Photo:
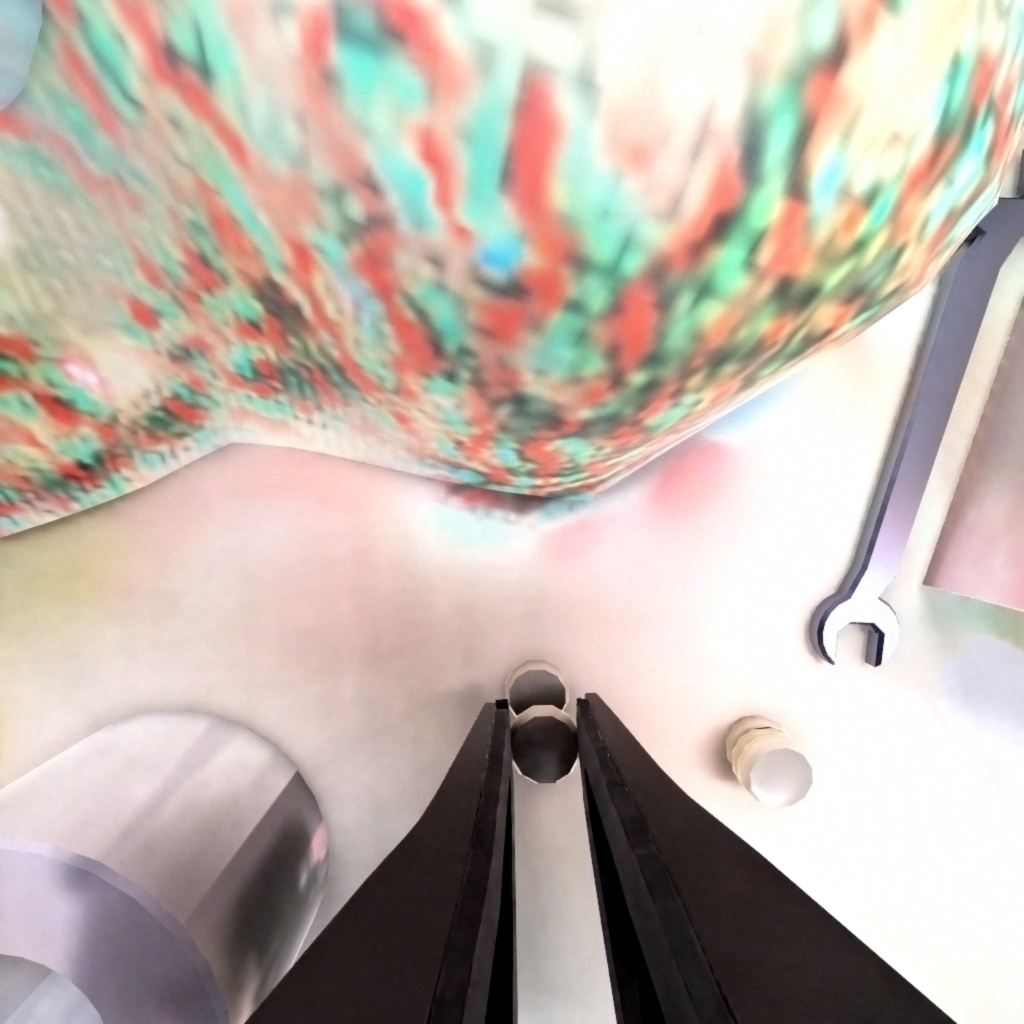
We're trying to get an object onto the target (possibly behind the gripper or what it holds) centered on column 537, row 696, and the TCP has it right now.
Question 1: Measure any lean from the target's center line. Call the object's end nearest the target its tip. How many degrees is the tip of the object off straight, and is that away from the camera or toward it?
8°, away from the camera
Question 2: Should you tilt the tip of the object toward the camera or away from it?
toward
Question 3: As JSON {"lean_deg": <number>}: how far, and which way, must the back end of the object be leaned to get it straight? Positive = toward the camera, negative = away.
{"lean_deg": -8}
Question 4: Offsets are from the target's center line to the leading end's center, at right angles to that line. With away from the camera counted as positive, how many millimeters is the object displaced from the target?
5 mm
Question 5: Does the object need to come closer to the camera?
Yes.
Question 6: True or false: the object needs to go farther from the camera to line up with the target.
False
